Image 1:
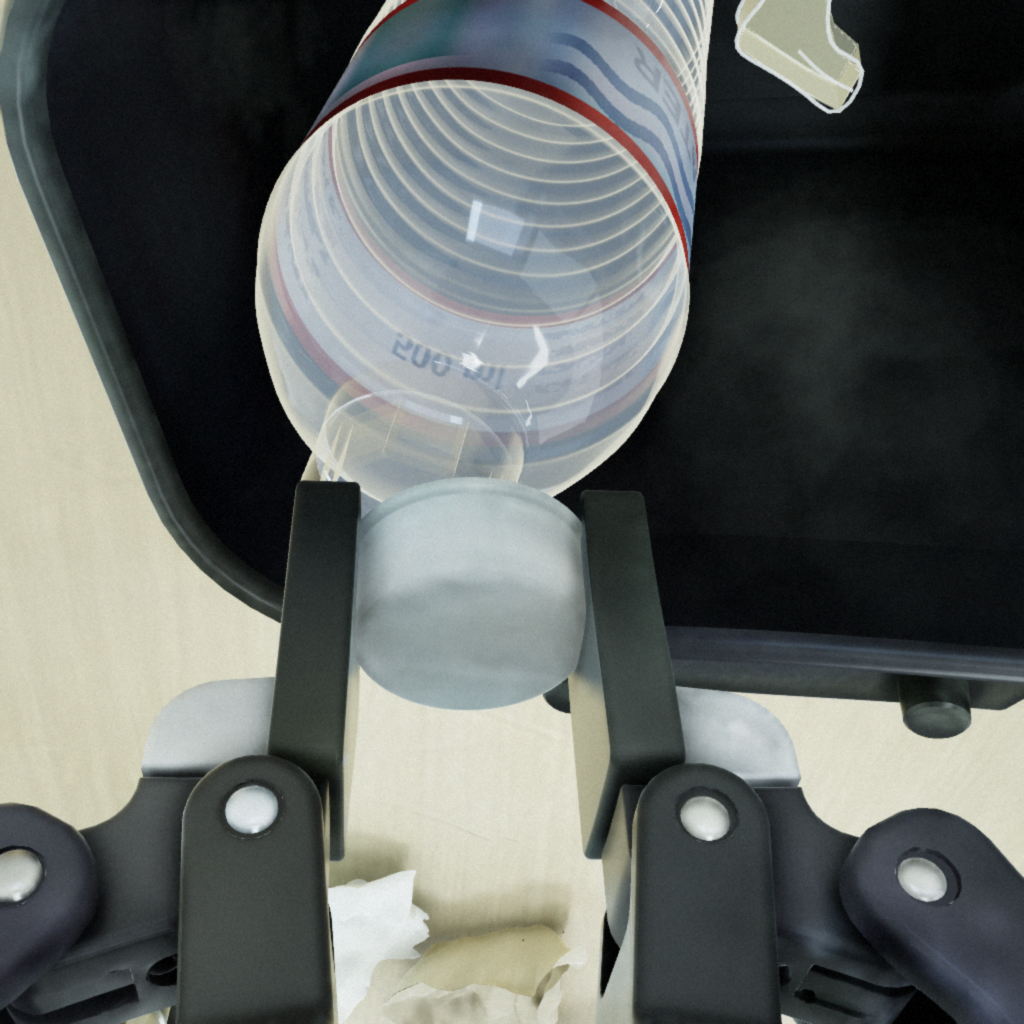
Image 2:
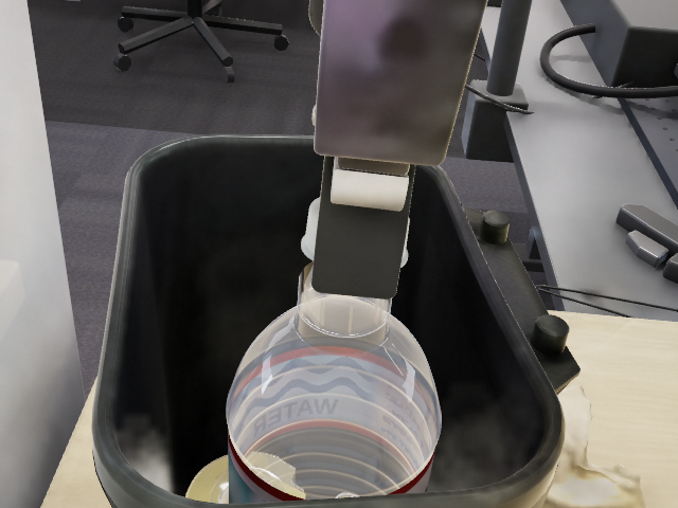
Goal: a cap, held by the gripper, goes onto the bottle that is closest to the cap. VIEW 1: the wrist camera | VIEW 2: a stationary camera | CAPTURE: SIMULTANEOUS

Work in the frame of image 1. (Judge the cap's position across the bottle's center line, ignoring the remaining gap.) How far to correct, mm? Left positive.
9 mm

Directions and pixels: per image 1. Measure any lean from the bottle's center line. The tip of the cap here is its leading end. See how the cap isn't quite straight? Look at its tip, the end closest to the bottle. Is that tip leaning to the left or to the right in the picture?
Left

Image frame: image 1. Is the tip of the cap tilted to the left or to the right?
The tip is tilted to the left.

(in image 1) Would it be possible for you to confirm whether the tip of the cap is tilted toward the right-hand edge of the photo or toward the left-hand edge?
It is tilted toward the left-hand edge.
